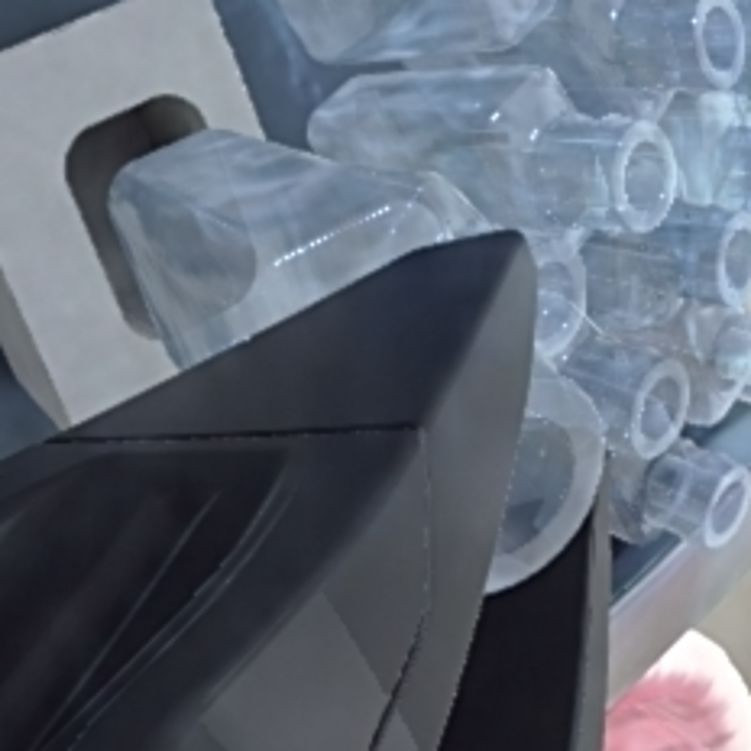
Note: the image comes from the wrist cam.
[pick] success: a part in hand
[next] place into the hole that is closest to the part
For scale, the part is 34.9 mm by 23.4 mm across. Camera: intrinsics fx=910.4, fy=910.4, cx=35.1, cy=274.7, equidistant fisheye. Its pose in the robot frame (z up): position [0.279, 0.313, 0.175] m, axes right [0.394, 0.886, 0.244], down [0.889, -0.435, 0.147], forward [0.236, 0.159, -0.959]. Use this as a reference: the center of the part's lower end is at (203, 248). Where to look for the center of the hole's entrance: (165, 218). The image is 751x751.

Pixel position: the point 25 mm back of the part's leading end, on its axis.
(259, 291)
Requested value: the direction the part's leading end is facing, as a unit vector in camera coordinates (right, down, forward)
[-0.11, -0.24, 0.96]
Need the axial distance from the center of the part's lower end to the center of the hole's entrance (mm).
5 mm
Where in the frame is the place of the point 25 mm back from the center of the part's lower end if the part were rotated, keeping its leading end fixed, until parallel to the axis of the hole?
(284, 272)
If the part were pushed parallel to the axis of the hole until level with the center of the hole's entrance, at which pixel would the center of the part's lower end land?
(189, 244)
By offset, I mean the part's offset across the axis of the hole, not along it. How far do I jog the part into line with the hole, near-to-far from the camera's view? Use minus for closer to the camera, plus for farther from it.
-5 mm
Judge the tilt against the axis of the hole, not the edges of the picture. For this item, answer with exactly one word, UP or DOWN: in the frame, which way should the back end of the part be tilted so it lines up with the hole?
UP
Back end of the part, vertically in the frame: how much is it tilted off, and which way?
7°, down
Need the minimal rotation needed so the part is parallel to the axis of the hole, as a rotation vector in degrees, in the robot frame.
[-9, -2, 0]
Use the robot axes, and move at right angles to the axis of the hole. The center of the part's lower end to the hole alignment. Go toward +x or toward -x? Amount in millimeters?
-x, 5 mm
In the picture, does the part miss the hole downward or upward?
It misses downward in the picture.
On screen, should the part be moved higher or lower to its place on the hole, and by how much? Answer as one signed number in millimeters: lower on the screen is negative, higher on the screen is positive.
+3 mm
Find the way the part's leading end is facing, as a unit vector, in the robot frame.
[-0.03, 0.16, -0.99]
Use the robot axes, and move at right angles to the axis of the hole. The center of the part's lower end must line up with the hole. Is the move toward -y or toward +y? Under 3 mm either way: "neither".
neither
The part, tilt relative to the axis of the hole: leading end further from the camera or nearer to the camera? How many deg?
Further, 6°
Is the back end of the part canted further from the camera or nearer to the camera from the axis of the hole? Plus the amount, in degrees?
Nearer, 6°
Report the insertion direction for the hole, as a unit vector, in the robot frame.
[0.00, 0.00, -1.00]
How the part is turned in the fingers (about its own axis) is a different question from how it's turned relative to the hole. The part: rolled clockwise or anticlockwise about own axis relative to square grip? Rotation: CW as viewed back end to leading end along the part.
Clockwise
